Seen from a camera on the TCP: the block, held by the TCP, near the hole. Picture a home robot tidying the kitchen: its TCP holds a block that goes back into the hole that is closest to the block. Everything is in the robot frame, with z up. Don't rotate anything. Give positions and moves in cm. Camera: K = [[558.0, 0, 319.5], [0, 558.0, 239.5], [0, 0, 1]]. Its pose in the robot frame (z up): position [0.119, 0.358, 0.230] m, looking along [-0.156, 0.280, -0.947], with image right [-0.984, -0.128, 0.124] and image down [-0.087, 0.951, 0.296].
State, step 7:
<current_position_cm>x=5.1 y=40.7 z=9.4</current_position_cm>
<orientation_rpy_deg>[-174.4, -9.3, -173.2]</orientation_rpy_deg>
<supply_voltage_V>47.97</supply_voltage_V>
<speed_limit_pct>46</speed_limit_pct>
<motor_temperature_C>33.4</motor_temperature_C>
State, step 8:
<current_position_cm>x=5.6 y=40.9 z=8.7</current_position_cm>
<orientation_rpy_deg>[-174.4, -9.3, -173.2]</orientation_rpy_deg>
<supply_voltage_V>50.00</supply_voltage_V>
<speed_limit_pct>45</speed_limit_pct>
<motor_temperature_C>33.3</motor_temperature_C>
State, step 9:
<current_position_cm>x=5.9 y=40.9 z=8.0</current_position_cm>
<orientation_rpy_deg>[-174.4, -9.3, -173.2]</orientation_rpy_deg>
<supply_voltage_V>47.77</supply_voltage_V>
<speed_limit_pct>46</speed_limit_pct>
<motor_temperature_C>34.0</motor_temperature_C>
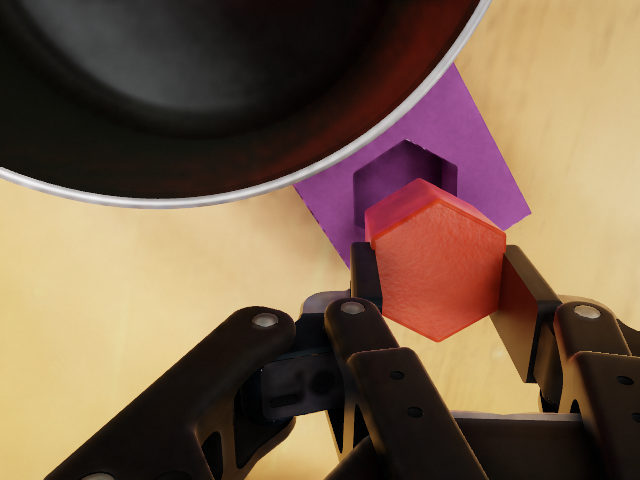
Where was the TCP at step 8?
x=5.6 y=40.9 z=8.7
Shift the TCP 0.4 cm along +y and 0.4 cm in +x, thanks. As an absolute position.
x=6.3 y=41.3 z=8.0
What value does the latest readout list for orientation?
[-174.4, -9.3, -173.2]
